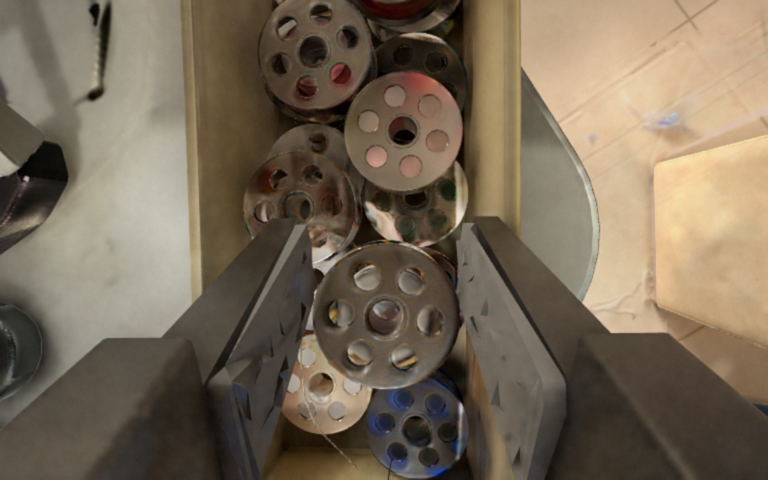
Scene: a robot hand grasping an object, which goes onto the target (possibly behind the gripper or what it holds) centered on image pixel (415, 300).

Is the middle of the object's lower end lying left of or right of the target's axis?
left
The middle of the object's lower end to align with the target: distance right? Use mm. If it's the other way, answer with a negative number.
5.7
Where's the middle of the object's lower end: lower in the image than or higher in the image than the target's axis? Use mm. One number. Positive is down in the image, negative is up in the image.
-2.3
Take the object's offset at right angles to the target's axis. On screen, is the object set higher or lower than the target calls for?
higher
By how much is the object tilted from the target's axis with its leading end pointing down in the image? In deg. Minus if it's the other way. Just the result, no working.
-2
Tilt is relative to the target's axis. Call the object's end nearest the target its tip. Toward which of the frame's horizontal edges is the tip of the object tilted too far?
Toward the top edge
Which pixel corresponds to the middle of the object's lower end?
(386, 304)
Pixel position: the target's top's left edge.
(362, 299)
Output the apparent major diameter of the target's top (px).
107 px
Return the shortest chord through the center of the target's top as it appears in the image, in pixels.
104 px
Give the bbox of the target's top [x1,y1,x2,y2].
[362, 247, 468, 352]
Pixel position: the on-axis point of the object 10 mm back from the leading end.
(386, 316)
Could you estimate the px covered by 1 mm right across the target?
4.0
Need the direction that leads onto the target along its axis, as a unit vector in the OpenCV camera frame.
[0.08, -0.02, 1.00]
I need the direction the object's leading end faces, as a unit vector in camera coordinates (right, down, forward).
[0.02, -0.06, 1.00]
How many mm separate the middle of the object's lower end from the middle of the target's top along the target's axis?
Unclear from nearly end-on: roughly 13 to 24 mm. A side view would help.
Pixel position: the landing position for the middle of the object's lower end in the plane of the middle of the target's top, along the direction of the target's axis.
(392, 290)
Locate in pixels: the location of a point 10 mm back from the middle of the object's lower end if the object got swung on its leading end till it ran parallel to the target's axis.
(382, 314)
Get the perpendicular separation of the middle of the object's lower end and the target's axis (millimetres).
6.1 mm
